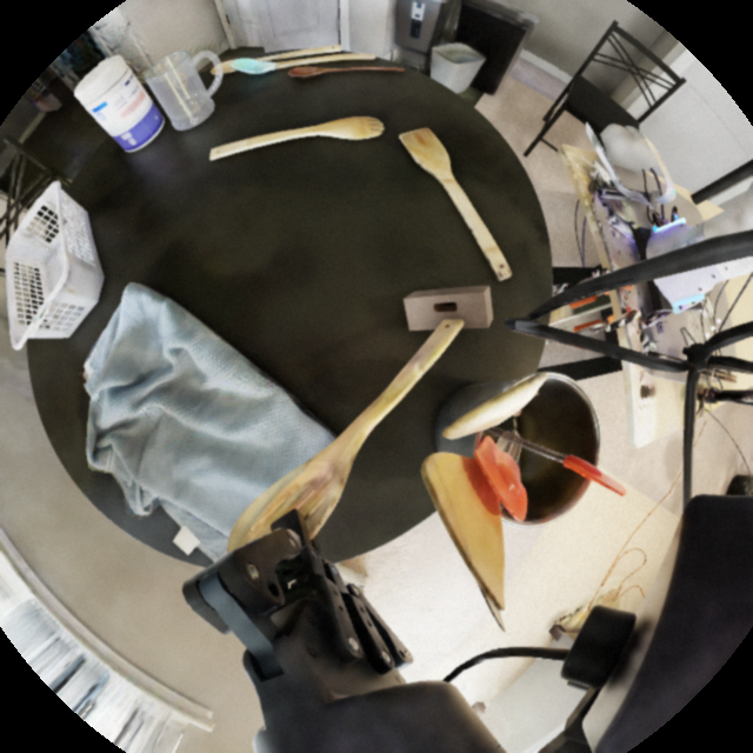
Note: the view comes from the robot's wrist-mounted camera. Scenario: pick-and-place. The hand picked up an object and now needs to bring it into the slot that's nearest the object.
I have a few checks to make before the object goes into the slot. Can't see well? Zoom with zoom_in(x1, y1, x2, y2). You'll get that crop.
zoom_in(390, 250, 510, 370)
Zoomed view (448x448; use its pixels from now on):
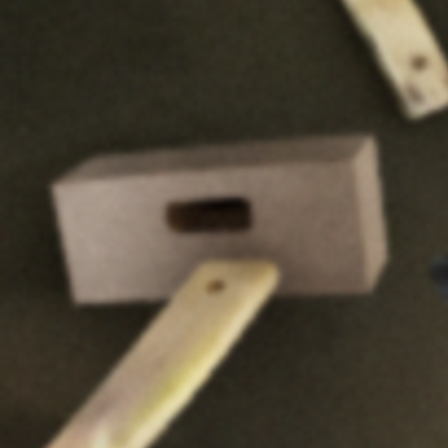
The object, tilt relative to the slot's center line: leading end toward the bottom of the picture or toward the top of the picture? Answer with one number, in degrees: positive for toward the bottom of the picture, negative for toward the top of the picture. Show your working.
Leading end at (243, 269)
50 mm back along its center line: (166, 358)
If it were straight, that would be at (192, 328)
The difference has a component of 37.5 px toward the bottom of the picture
At about 3.57 px/mm, that's 37.5 / 3.57 = 10.5 mm
Its rear end leans asin(10.5 / 50) = 12° that way, so its leading end points toward the top of the picture
Answer: -12
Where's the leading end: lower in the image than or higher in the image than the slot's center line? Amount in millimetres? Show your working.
Leading end at (243, 269), slot at (208, 216)
Gap along the axis ≈ 4.2 mm
Pushed straight in, it lands at (246, 265)
Its miss has a component of 41.5 px toward the bottom of the picture
Scale that way ≈ 3.22 px/mm
Offset = 41.5 / 3.22 = 12.9 mm
Answer: lower, 12.9 mm
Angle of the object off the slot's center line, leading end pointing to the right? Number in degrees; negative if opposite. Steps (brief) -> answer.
Leading end at (243, 269)
50 mm back along its center line: (166, 358)
If it were straight, that would be at (192, 328)
The difference has a component of 25.0 px to the left
At about 3.76 px/mm, that's 25.0 / 3.76 = 6.6 mm
Its rear end leans asin(6.6 / 50) = 8° that way, so its leading end points to the right
Answer: 8
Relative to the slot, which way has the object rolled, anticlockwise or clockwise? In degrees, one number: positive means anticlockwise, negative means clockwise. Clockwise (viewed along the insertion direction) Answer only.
1
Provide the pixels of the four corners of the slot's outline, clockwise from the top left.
(162, 202), (249, 196), (254, 230), (168, 235)
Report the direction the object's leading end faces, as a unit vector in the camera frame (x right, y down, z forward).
[0.57, -0.58, 0.58]
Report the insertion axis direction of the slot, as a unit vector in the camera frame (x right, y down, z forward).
[0.47, -0.45, 0.76]
